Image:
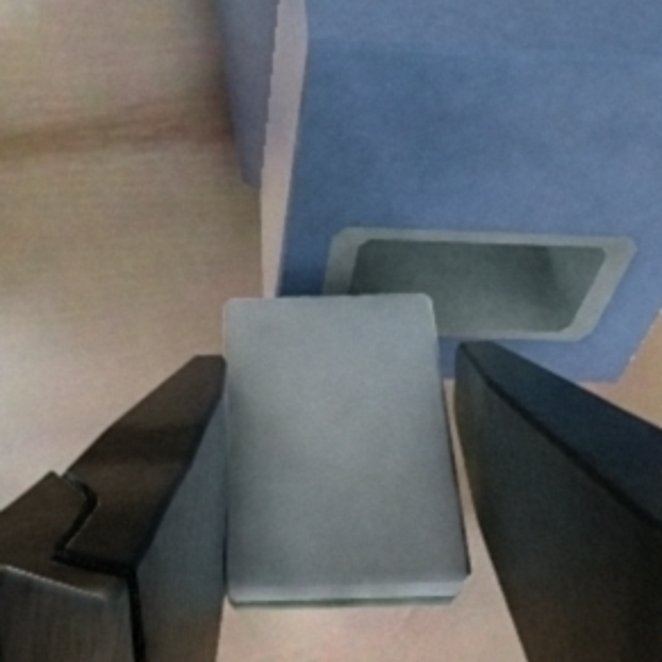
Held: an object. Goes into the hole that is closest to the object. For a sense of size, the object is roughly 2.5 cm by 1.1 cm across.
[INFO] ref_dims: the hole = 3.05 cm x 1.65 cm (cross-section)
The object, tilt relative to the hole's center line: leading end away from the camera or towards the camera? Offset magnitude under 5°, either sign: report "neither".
Towards
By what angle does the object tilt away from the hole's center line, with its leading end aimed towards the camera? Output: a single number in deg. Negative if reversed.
8
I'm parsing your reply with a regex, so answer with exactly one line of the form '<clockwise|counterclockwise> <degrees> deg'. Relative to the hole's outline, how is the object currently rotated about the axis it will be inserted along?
counterclockwise 5 deg
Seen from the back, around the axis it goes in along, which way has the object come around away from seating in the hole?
Counterclockwise
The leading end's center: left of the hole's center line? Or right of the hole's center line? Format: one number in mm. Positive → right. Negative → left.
-18.3
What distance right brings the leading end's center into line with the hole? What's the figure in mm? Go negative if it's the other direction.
18.3
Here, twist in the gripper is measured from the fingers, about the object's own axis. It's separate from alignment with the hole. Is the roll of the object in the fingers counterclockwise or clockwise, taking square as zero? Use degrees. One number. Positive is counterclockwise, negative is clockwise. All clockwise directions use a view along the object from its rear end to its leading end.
0
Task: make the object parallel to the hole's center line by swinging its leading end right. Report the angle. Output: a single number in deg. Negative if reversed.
-2
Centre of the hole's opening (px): (470, 288)
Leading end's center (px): (325, 315)
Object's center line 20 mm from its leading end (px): (336, 468)
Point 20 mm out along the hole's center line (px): (501, 424)
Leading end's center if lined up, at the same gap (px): (473, 304)
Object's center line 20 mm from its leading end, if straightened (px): (337, 456)
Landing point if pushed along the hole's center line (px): (323, 298)
